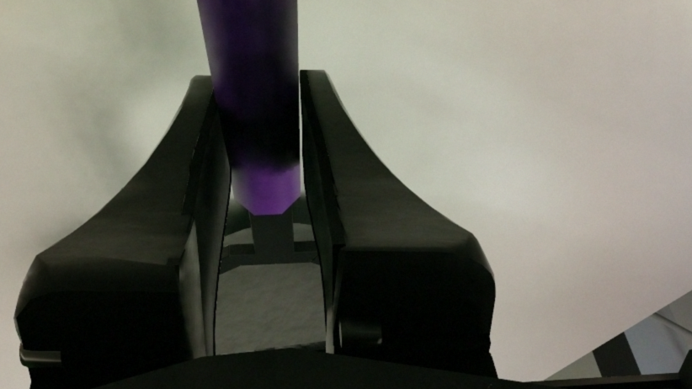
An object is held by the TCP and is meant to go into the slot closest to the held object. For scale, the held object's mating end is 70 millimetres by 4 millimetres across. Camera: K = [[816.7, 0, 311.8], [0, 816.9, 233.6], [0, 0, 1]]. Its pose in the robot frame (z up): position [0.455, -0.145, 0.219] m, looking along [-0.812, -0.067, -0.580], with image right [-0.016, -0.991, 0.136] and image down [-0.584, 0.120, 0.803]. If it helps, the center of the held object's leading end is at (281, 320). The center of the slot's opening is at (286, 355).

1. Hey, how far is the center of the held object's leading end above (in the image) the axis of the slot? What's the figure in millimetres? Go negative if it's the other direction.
13
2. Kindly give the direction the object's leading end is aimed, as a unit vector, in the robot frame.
[-0.98, -0.01, -0.22]
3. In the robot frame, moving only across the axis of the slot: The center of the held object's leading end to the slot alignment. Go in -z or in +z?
+z
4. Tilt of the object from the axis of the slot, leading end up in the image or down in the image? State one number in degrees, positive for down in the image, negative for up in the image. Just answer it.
1
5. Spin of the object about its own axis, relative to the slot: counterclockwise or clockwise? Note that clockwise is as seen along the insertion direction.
clockwise
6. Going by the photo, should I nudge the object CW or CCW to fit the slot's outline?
Nudge it 5° CCW.
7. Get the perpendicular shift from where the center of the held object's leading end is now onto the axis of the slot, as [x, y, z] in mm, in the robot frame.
[-3.1, -0.2, 12.5]
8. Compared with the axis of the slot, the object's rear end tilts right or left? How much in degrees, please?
1° left
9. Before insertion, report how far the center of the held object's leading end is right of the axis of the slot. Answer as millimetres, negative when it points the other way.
-2
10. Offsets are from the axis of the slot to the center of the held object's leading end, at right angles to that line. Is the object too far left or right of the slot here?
left
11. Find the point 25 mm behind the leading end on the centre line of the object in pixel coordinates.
(279, 299)
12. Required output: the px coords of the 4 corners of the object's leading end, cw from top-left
(192, 319), (369, 310), (370, 320), (192, 329)
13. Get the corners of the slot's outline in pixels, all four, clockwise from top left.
(191, 357), (377, 334), (380, 352), (193, 376)
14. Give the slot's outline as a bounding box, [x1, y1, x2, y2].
[191, 334, 380, 376]
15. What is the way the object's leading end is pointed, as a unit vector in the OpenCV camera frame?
[-0.01, 0.39, 0.92]
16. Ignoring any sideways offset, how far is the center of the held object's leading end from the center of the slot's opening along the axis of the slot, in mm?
Unclear from nearly end-on: about 0 to 14 mm. A look from the side would help.
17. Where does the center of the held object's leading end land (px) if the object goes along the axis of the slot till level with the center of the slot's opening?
(281, 323)
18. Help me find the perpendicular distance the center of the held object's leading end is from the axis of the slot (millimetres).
13
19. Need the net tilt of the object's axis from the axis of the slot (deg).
1
